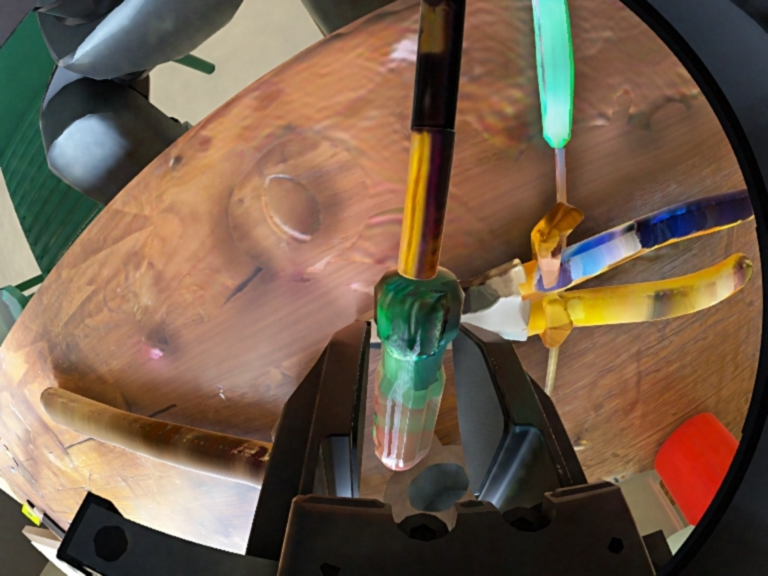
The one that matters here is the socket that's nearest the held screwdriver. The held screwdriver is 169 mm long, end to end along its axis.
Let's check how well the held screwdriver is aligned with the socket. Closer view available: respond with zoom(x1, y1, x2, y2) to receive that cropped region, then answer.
zoom(290, 286, 580, 576)
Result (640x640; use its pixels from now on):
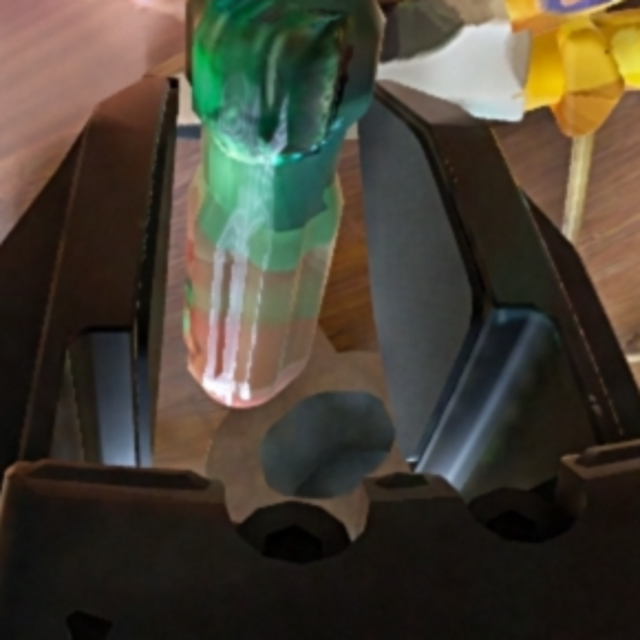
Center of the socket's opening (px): [326, 442]
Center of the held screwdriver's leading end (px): [242, 375]
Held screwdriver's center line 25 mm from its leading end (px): [254, 290]
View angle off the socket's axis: 40 deg
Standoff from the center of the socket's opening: 20.6 mm
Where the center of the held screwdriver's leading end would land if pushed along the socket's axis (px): [274, 439]
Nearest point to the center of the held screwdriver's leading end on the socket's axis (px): [297, 377]
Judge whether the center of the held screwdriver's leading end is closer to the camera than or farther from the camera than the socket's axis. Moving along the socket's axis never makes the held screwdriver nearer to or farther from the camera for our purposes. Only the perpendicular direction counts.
Farther
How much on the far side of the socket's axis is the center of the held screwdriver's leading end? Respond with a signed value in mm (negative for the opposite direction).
6.7
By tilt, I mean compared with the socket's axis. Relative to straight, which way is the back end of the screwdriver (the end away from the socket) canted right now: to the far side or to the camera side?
Camera side
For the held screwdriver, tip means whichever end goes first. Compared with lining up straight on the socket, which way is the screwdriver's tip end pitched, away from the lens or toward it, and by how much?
Away from the lens, 16°
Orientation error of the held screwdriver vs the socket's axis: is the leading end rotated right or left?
Left
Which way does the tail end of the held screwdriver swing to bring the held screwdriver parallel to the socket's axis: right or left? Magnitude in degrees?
19 deg left
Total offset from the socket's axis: 11.2 mm
